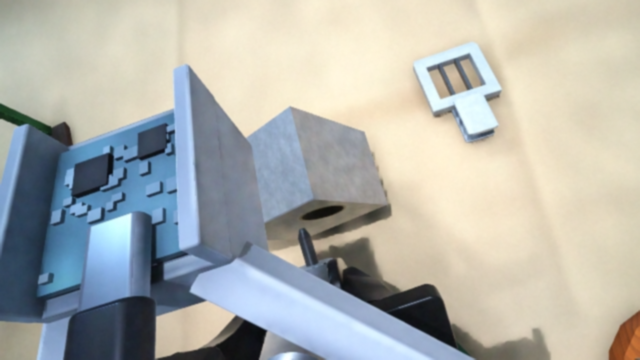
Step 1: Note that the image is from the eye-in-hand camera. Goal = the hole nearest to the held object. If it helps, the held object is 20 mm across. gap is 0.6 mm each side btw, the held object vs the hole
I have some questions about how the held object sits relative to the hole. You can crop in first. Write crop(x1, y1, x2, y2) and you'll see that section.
crop(200, 160, 360, 320)
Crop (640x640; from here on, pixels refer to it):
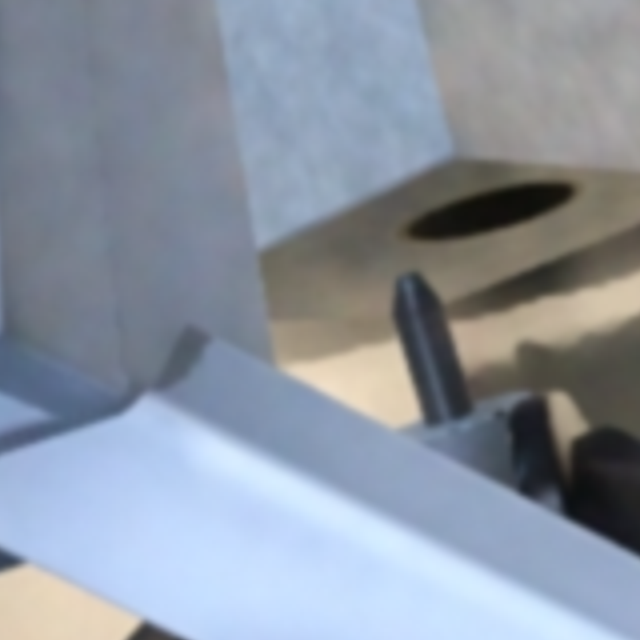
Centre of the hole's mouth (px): [491, 212]
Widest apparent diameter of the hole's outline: 173 px
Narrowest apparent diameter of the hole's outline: 39 px
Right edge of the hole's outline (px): [575, 191]
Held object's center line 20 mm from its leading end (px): [457, 440]
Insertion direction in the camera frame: [-0.24, -0.92, 0.31]
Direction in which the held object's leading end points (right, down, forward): [-0.30, -0.95, 0.10]
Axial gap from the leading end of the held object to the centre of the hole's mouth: 5.8 mm
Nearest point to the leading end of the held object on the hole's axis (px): [503, 257]
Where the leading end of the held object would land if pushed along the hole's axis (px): [395, 227]
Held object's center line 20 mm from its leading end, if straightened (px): [447, 444]
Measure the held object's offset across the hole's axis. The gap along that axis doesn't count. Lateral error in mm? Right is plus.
-11.6 mm
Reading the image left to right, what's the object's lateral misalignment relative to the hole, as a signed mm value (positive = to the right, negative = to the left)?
-11.6 mm
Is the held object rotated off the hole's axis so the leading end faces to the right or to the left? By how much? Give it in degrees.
Left, 3°
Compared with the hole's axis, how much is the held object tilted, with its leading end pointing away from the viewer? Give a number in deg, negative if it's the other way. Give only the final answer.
-12
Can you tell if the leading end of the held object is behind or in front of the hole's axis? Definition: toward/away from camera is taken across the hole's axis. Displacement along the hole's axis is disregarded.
In front
